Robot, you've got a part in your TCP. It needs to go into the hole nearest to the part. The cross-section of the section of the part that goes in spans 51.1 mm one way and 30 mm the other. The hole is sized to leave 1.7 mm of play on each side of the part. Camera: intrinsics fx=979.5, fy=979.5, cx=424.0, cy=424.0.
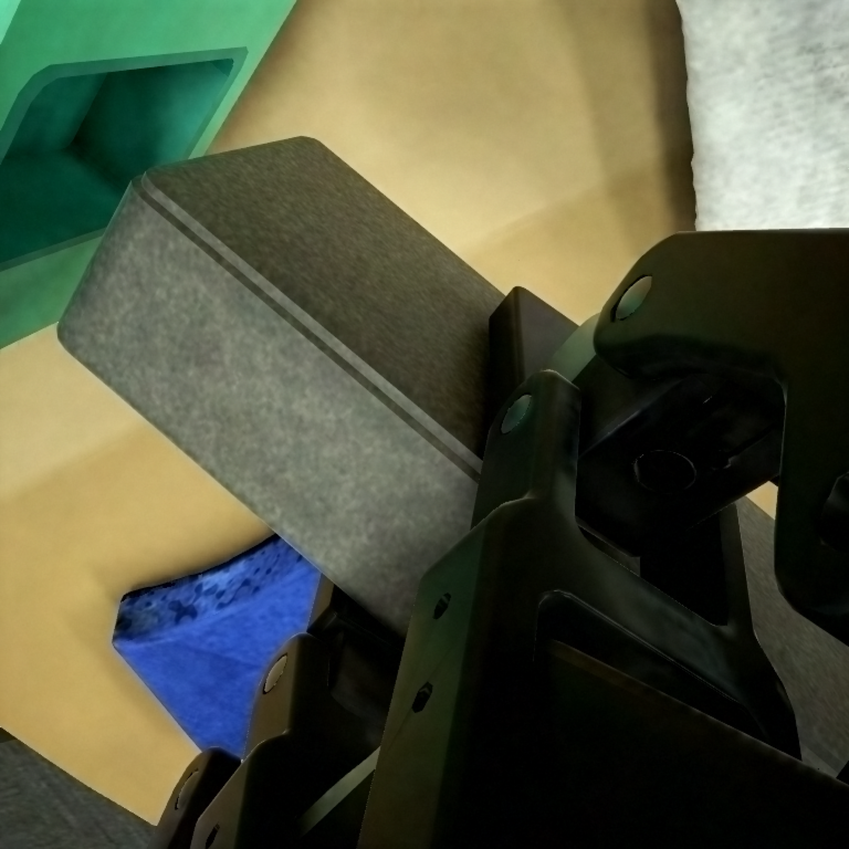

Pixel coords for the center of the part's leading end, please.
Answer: (187,222)
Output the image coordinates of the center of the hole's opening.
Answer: (107,158)
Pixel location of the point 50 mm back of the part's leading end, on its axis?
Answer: (444,435)
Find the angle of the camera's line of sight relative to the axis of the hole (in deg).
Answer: 70°
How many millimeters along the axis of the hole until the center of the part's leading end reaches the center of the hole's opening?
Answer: 14.9 mm
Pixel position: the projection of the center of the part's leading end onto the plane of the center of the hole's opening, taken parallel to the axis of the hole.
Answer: (108,158)
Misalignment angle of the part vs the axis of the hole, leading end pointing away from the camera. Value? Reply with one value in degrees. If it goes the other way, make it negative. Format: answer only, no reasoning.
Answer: 4
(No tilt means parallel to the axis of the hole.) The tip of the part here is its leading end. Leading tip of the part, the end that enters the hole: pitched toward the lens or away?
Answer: Away
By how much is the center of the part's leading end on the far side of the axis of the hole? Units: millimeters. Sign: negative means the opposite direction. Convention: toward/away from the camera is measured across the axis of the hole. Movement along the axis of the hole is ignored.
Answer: 0.1
